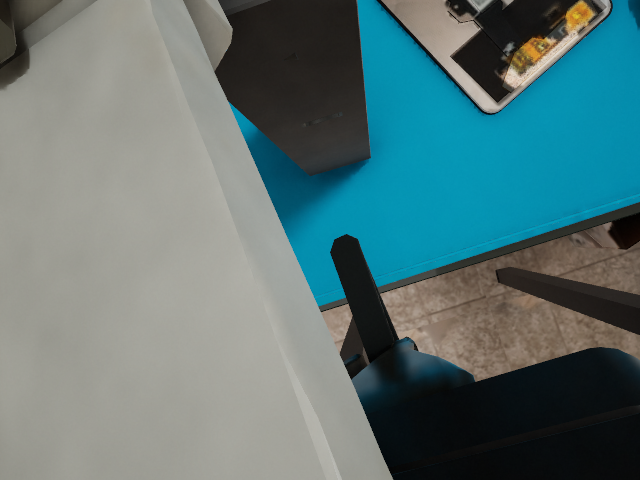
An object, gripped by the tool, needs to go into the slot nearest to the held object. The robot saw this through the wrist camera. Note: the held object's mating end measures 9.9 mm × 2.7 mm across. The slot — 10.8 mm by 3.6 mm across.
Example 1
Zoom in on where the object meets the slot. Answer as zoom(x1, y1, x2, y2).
zoom(80, 40, 420, 380)
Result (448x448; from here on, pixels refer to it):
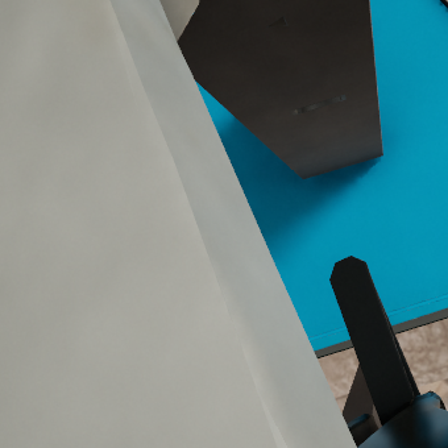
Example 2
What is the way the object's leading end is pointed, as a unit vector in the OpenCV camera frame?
[-0.35, -0.93, 0.15]
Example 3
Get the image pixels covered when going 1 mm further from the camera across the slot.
1.3
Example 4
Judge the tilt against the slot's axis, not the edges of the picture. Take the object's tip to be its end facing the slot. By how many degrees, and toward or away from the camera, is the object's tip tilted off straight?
6 degrees, away from the camera.
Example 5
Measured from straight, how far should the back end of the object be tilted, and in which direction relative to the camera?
6°, away from the camera
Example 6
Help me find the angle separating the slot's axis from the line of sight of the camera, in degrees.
73
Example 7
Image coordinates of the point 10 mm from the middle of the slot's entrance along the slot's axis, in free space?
[329, 148]
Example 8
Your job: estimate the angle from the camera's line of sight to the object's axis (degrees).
82
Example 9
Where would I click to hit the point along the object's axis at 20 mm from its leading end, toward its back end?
[376, 342]
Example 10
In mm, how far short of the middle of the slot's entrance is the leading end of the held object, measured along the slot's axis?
34.6 mm
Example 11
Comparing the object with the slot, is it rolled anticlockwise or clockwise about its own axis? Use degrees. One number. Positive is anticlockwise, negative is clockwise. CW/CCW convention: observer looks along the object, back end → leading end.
16
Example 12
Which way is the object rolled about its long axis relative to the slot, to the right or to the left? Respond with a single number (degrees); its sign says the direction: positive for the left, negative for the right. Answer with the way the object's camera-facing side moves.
16
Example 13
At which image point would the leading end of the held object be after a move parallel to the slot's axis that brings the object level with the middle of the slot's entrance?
[303, 109]
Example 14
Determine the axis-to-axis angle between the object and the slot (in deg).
9
